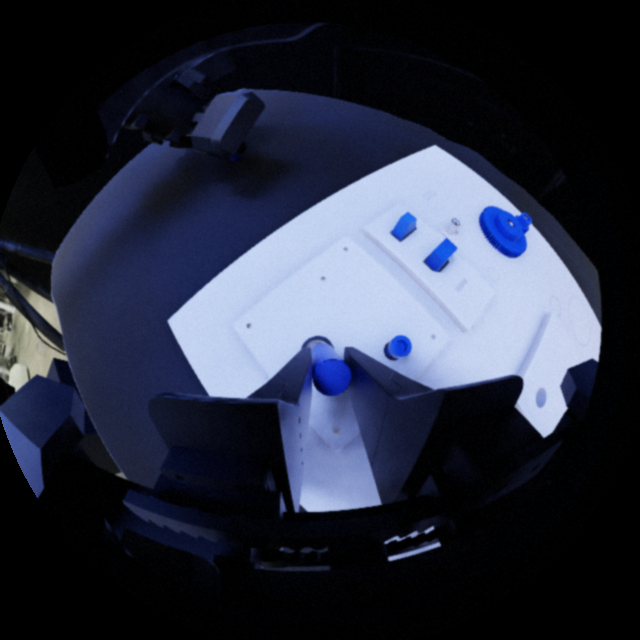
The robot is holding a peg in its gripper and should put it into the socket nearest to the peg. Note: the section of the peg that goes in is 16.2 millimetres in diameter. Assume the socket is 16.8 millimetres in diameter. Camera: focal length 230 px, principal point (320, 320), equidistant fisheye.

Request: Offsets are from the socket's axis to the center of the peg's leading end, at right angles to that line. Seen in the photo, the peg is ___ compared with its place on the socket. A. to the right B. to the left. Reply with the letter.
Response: A
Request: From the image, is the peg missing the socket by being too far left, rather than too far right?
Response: No
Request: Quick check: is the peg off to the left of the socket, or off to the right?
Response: It's off to the right.
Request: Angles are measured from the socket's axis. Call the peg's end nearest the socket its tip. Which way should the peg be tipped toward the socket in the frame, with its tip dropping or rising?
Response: dropping
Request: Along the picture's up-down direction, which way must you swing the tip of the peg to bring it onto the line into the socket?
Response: Downward
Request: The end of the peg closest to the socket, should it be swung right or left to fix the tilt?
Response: It should be swung right.
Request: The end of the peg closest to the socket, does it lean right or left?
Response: It leans left.
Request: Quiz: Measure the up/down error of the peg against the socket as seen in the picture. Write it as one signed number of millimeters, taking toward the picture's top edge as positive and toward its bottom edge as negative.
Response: -2.6 mm
